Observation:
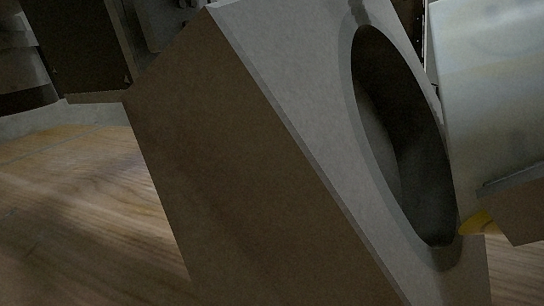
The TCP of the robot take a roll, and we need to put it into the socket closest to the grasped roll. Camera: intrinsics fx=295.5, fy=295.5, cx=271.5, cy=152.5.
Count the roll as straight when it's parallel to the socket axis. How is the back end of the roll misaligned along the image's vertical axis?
Tilted down
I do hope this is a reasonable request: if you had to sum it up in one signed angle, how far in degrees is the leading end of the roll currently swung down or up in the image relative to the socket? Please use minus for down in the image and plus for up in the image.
+11°
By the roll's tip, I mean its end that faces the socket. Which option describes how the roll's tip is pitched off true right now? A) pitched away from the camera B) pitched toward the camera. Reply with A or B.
B
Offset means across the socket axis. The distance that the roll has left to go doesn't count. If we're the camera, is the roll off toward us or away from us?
away from us
